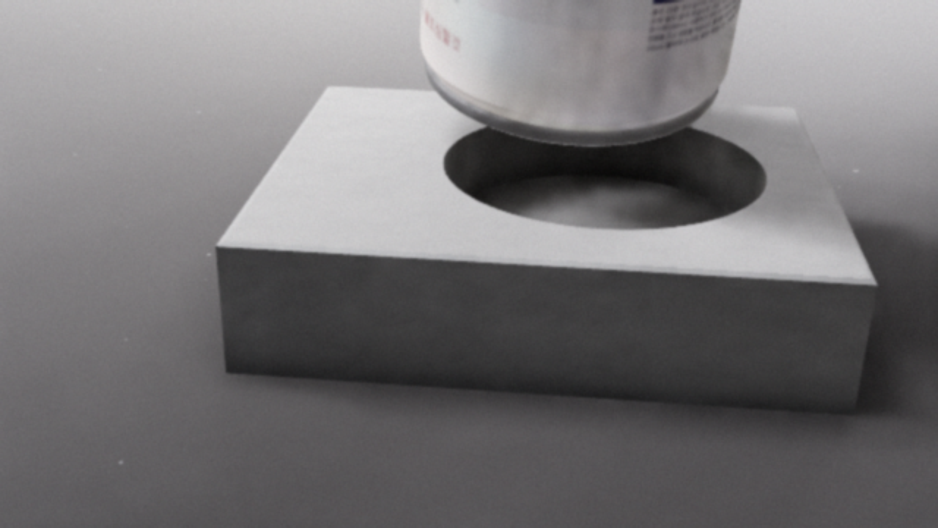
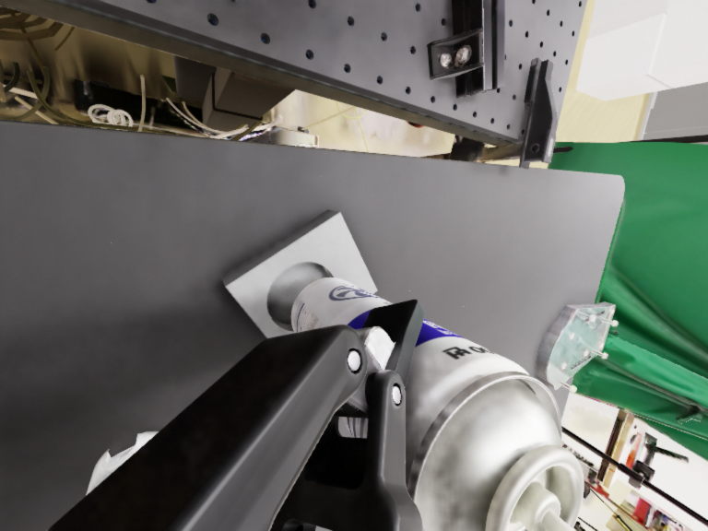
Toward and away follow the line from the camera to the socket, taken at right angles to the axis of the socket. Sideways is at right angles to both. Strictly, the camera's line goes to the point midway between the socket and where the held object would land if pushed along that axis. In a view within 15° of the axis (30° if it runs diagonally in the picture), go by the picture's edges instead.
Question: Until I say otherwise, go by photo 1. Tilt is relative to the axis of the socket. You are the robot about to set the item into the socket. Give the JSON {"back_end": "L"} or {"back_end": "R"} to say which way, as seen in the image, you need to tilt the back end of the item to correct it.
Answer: {"back_end": "L"}

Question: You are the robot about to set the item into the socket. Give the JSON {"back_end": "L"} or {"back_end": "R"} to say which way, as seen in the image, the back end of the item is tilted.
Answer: {"back_end": "R"}

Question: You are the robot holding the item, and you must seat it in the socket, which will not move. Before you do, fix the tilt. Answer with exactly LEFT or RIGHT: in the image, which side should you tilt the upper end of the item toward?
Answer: LEFT

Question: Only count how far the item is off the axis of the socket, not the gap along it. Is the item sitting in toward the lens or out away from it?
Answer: out

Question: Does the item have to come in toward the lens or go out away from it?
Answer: in

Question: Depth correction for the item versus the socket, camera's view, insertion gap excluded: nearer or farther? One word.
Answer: nearer

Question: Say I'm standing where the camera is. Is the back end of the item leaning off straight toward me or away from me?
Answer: Toward

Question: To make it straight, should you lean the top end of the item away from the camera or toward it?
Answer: away

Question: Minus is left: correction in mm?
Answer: 7.4 mm
